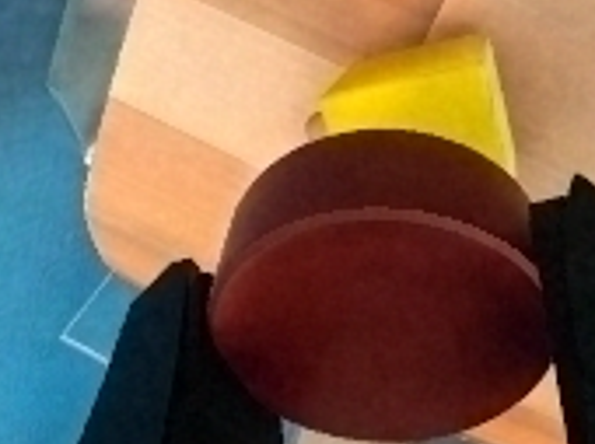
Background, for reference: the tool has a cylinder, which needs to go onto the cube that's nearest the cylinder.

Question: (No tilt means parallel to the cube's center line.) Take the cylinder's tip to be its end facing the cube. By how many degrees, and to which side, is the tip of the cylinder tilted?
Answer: 11° to the left
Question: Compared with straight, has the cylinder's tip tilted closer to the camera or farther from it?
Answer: Closer to the camera.
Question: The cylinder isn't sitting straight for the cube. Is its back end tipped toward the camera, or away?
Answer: Away
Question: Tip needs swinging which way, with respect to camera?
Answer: Away from the camera.
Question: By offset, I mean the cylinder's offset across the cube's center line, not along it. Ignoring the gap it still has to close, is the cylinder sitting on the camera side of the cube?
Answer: No
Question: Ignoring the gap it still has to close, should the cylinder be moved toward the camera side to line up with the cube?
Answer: Yes
